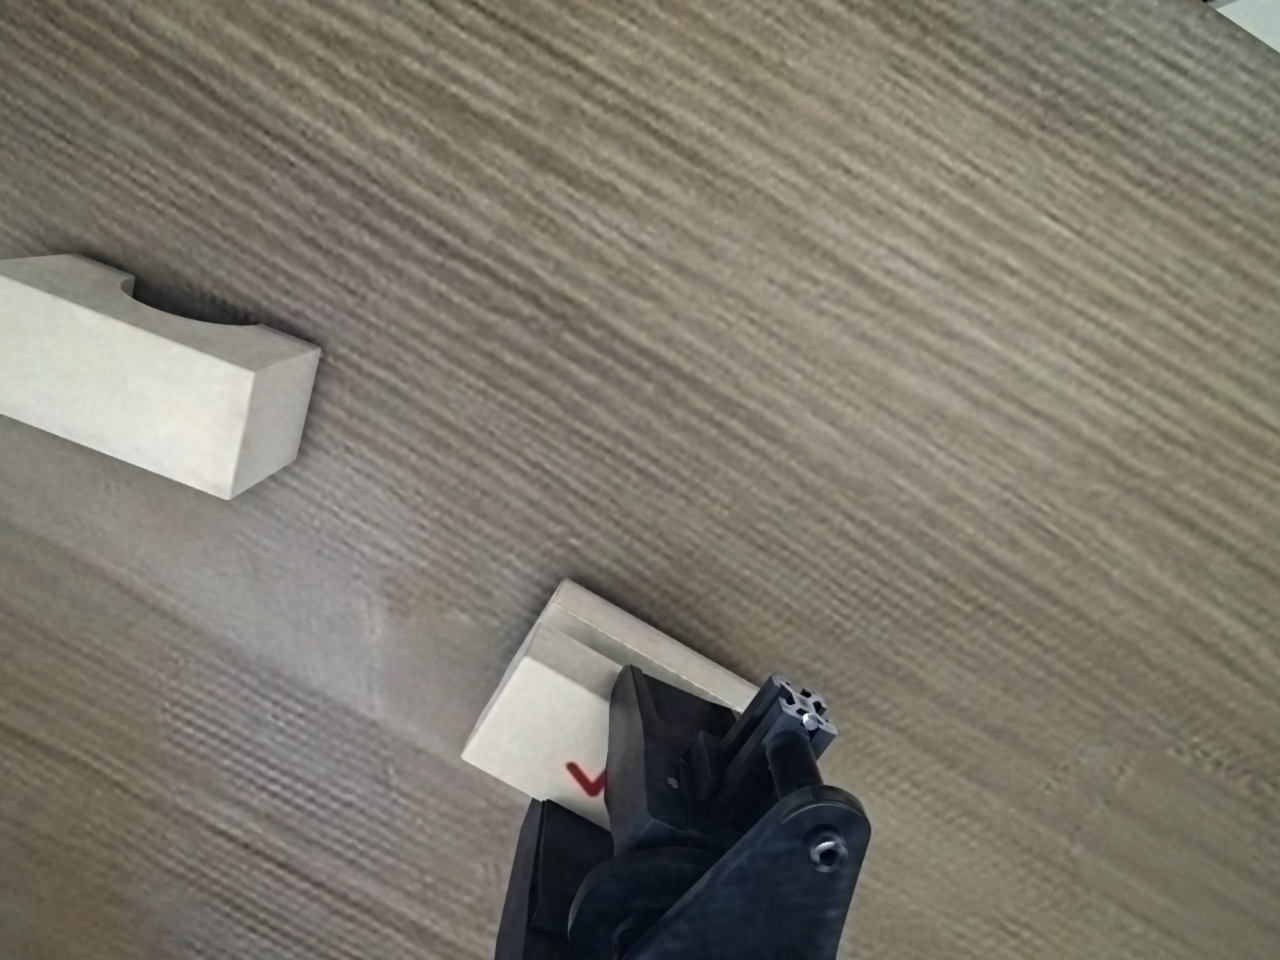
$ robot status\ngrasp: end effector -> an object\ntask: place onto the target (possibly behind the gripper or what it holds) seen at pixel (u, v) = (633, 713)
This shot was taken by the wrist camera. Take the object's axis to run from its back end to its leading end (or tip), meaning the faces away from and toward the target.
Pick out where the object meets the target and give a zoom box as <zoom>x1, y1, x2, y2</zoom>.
<zoom>350, 440, 870, 960</zoom>
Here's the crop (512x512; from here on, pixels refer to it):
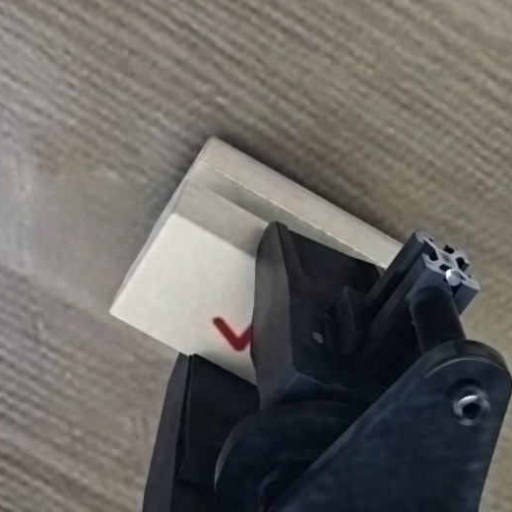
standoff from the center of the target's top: 12.7 mm
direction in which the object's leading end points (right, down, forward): [0.11, -0.33, 0.94]

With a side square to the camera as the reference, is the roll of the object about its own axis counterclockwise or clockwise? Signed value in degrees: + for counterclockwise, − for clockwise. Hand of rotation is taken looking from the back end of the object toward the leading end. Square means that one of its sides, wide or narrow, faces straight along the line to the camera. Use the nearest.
-20
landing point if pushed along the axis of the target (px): x=280, y=259

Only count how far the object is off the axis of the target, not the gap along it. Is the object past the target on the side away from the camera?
No

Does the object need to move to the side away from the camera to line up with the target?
Yes
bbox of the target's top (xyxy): [139, 157, 423, 375]
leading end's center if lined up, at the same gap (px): x=272, y=301
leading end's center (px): x=273, y=291
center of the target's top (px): x=279, y=269
